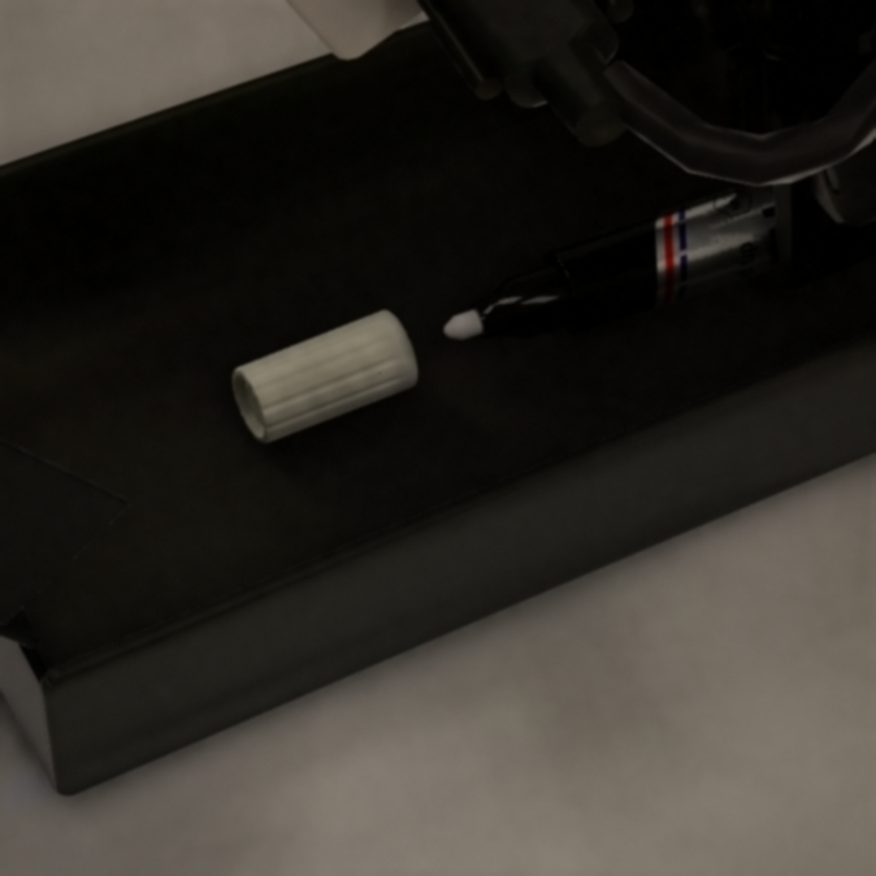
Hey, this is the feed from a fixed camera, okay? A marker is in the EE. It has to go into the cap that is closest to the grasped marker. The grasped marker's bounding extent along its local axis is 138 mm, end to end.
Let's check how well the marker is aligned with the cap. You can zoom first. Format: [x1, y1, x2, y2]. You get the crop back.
[300, 170, 590, 460]
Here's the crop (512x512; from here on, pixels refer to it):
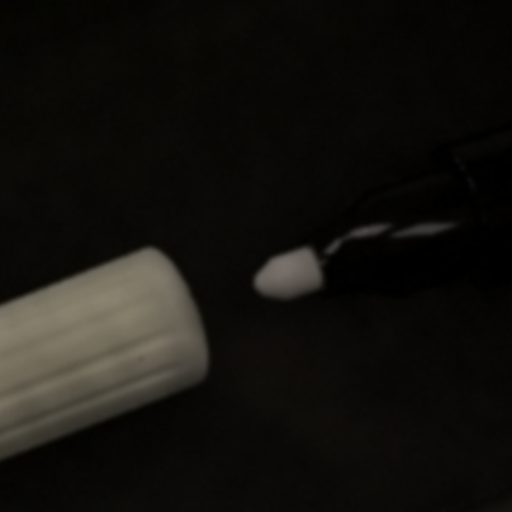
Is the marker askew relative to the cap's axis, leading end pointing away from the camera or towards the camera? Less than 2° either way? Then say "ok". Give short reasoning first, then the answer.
Leading end at (254, 287)
20 mm back along its center line: (447, 222)
If it were straight, that would be at (437, 216)
The difference has a component of 8.8 px towards the camera
At about 3.98 px/mm, that's 8.8 / 3.98 = 2.2 mm
Its tail end leans asin(2.2 / 20) = 6° that way, so its leading end points away from the camera
So: Away
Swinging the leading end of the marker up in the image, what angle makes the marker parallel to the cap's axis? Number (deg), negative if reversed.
-3
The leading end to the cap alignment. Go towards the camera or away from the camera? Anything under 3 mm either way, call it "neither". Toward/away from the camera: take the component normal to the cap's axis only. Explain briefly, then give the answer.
Leading end at (254, 287), cap at (175, 314)
Gap along the axis ≈ 8.2 mm
Pushed straight in, it lands at (177, 317)
Its miss has a component of 0.7 px towards the camera
Scale that way ≈ 3.49 px/mm
Offset = 0.7 / 3.49 = 0.2 mm
So: neither
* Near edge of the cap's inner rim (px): (194, 307)
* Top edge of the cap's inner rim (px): (152, 256)
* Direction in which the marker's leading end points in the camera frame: [-0.92, 0.32, -0.22]
